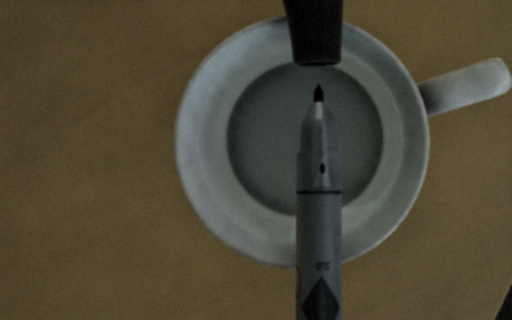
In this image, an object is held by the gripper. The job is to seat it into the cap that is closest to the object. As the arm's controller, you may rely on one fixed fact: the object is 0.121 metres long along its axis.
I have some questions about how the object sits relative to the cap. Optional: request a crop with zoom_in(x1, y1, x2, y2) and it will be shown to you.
zoom_in(210, 10, 360, 160)
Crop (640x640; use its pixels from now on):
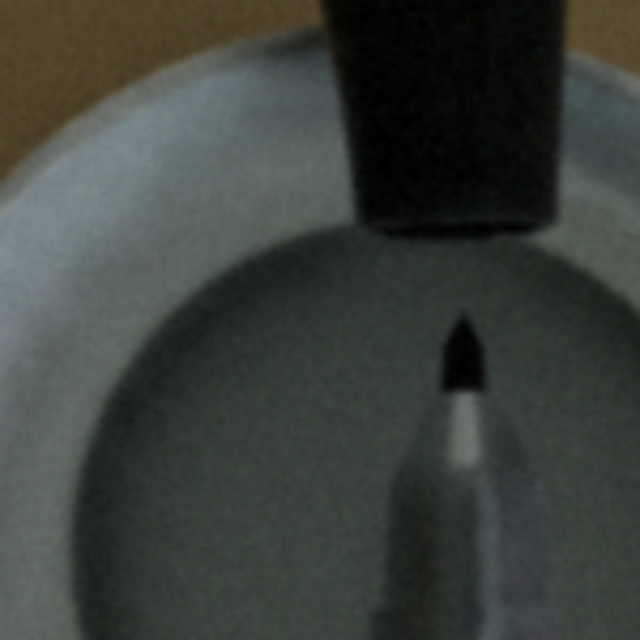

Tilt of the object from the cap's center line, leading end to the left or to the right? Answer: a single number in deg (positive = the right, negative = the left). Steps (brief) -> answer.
Leading end at [463, 310]
20 mm back along its center line: [463, 561]
If it were straight, that would be at [460, 562]
The difference has a component of 2.5 px to the right
At about 12.69 px/mm, that's 2.5 / 12.69 = 0.2 mm
Its rear end leans asin(0.2 / 20) = 1° that way, so its leading end points to the left
So: -1

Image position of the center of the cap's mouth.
[455, 228]

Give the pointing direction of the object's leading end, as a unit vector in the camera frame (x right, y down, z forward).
[0.01, -1.00, 0.06]

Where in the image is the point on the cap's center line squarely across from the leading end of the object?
[455, 311]

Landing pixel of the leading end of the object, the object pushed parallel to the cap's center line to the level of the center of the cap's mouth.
[463, 226]
